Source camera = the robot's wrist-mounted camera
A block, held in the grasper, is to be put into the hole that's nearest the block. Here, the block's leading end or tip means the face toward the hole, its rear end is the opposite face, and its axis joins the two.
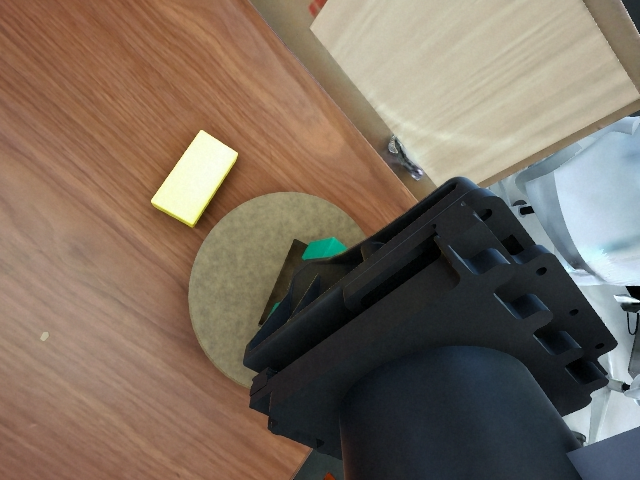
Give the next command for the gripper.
Tilt the block's rear end 8 degrees closer to the camera, pivoting on its leading end. Twist it 9 degrees counterclockwise, as seen from its rear end. Move the block 3.3 mm closer to the camera. Then slide it straight in.
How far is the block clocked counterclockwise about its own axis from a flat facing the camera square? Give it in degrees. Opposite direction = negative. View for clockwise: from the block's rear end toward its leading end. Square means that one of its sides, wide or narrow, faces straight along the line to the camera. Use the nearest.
-25
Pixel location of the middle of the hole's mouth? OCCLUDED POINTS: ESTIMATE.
(297, 289)
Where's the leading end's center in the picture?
(305, 290)
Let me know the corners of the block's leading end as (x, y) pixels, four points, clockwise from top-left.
(309, 241), (339, 264), (300, 343), (264, 322)
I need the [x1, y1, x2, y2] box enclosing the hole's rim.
[257, 238, 332, 341]
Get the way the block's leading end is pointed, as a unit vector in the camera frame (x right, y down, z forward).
[-0.52, 0.10, 0.85]
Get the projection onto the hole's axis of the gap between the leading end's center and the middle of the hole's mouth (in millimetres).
7.2
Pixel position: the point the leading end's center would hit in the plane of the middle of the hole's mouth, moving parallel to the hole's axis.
(301, 290)
